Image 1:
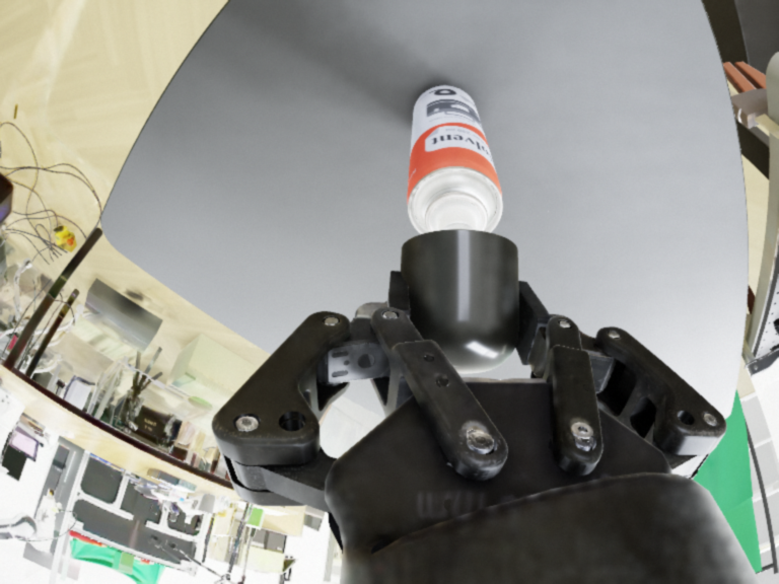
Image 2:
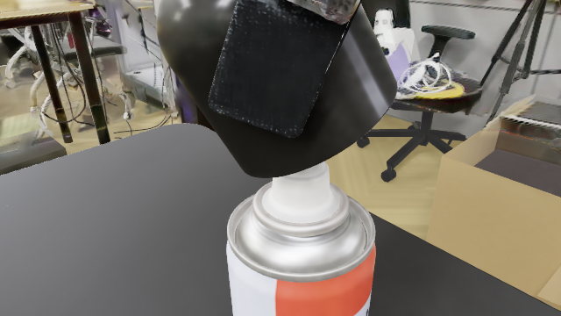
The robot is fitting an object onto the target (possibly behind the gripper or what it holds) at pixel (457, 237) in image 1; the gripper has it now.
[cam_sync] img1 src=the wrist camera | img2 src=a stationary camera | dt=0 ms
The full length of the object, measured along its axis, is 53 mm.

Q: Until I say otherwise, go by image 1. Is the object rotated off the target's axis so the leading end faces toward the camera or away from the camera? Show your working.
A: If it were straight, the object would be seen about 42° from end-on
It's seen about 70° from end-on
Its rear end leans 70 - 42 = 28° away from the camera, so its leading end points toward the camera
So: toward

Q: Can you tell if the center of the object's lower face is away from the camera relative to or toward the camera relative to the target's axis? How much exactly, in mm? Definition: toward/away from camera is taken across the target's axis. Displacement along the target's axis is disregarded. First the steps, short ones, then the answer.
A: Image 1: leading end at [459, 252], target at [457, 237]
Image 2: leading end at [313, 119], target at [300, 165]
Let g be the gap along the axis, d the offset away from image 1's camera, and s the offset to the right in image 1
s ≈ 0.2 mm
In image 1 it looks 6.7 mm out along the axis: 0.64 g + 0.77 d = 6.7
In image 2 it looks 13.6 mm out along the axis: 0.87 g - 0.12 d - 0.47 s = 13.6
Solving: g = 15.2 mm, d = -3.9 mm
So: 3.9 mm toward

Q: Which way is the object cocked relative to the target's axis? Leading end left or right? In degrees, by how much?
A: 5 degrees right
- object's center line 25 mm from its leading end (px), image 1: [458, 307]
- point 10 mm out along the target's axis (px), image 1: [459, 250]
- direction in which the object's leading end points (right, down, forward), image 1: [0.06, -0.97, 0.23]
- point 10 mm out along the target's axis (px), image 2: [300, 136]
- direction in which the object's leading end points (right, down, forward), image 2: [0.50, 0.76, 0.42]
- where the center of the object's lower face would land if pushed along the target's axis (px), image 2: [312, 164]
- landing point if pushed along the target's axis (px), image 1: [457, 230]
